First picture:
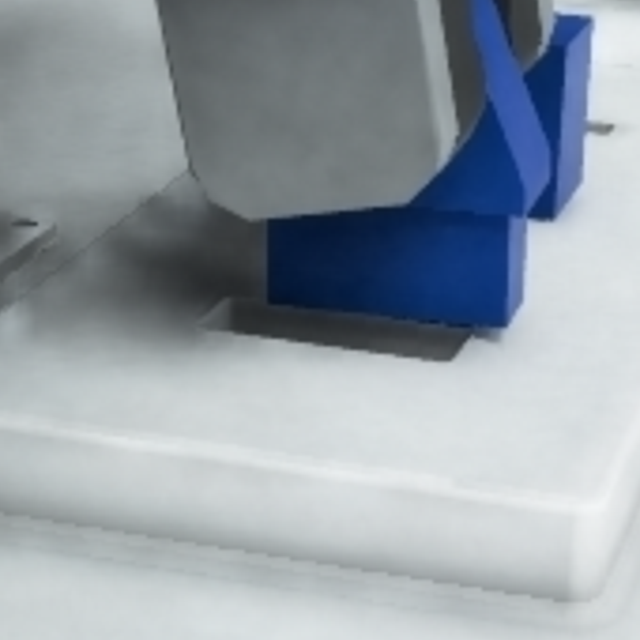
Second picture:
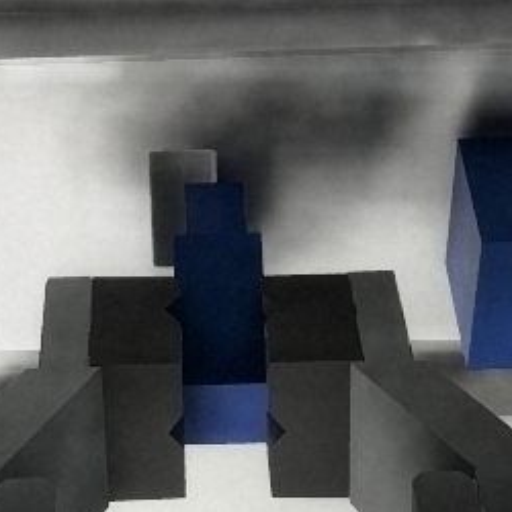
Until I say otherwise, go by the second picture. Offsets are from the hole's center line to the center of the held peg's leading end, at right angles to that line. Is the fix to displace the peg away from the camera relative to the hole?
No
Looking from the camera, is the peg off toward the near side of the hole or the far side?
Far side
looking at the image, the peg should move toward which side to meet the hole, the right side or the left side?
the left side
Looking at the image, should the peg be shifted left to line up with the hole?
Yes
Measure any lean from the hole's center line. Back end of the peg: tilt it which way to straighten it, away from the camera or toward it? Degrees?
Away from the camera, 2°
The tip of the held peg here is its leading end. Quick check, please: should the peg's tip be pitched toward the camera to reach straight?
Yes
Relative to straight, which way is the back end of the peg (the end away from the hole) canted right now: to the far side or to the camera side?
Camera side
